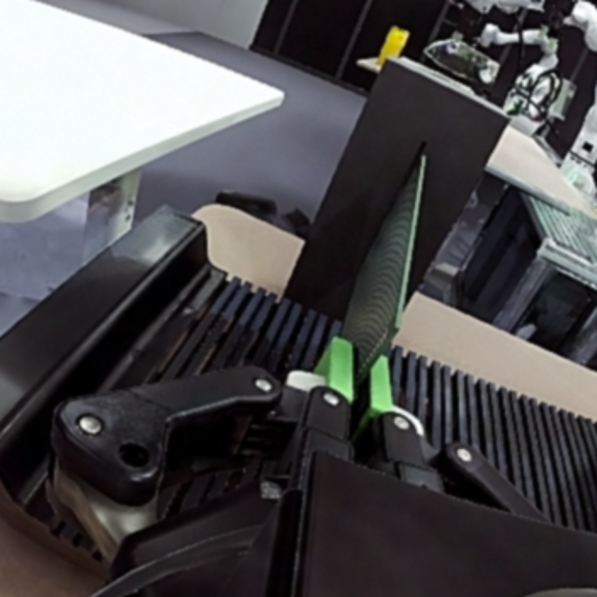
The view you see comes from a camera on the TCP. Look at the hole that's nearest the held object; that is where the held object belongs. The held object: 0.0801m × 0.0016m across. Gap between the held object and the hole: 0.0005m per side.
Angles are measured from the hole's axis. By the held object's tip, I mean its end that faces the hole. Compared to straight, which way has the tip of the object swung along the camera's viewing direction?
Toward the camera
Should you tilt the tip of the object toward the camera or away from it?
away
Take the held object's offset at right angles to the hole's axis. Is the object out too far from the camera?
Yes
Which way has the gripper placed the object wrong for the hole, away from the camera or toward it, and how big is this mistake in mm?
Away from the camera, 1.9 mm.
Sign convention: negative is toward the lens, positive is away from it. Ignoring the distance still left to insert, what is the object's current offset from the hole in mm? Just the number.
1.9
